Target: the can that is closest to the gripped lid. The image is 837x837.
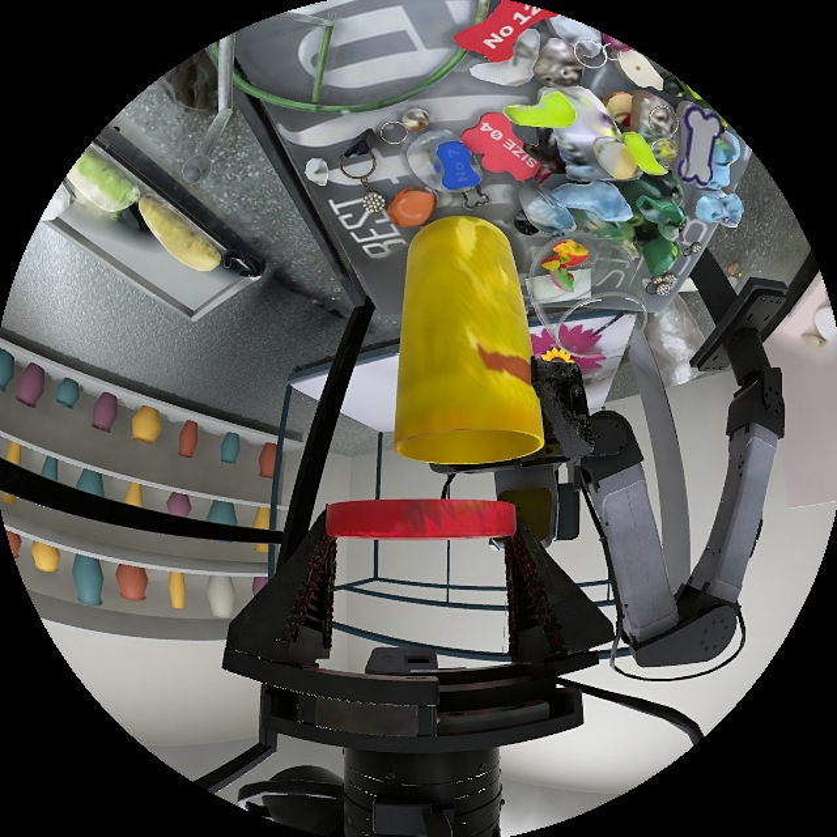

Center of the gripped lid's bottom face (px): (421, 512)
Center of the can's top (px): (468, 450)
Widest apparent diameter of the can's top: 151 px
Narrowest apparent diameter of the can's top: 35 px
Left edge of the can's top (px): (393, 451)
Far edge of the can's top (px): (464, 464)
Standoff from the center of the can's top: 34 mm
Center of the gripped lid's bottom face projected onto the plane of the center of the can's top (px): (422, 443)
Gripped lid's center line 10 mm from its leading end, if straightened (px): (420, 533)

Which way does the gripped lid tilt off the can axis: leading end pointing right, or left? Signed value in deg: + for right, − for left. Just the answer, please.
-1

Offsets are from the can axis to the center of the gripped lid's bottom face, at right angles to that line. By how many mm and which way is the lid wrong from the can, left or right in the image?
24 mm left

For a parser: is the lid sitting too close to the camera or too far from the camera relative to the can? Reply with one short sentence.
It is too close to the camera.

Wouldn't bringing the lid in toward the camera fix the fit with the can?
No

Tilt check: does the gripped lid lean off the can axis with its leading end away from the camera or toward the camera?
Away

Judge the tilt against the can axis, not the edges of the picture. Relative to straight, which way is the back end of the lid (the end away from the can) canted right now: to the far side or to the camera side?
Camera side
